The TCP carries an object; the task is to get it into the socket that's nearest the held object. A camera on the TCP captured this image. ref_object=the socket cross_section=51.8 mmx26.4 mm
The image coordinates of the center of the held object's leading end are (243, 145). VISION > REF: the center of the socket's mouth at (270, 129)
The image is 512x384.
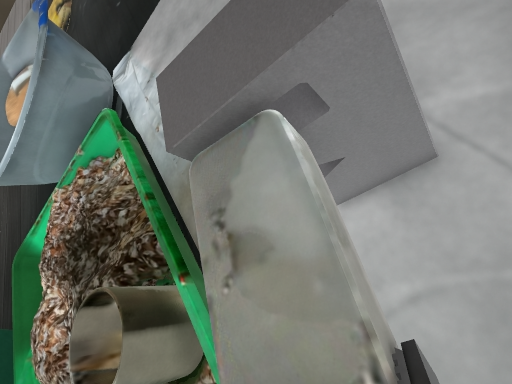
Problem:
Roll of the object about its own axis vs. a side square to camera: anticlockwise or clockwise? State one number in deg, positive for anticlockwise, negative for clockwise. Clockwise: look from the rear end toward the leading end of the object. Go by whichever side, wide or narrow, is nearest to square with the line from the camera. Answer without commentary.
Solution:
+25

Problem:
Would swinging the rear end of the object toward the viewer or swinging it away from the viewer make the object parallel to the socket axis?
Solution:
Away

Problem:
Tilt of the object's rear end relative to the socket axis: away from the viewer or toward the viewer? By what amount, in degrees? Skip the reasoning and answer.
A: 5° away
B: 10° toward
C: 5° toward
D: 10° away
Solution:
C

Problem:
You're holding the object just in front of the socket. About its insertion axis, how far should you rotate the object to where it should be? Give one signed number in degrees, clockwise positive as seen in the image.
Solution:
-6°

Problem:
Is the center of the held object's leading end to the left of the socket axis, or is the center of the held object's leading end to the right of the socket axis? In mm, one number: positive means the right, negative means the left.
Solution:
-14.0

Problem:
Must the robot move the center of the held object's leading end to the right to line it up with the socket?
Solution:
Yes

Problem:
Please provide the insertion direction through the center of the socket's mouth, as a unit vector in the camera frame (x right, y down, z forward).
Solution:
[-0.25, -0.86, 0.44]

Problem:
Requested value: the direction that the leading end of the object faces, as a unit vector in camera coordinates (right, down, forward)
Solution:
[-0.23, -0.83, 0.51]

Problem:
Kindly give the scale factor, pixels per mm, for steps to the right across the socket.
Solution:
2.2

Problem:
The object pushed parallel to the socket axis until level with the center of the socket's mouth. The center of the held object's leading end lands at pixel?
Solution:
(241, 137)
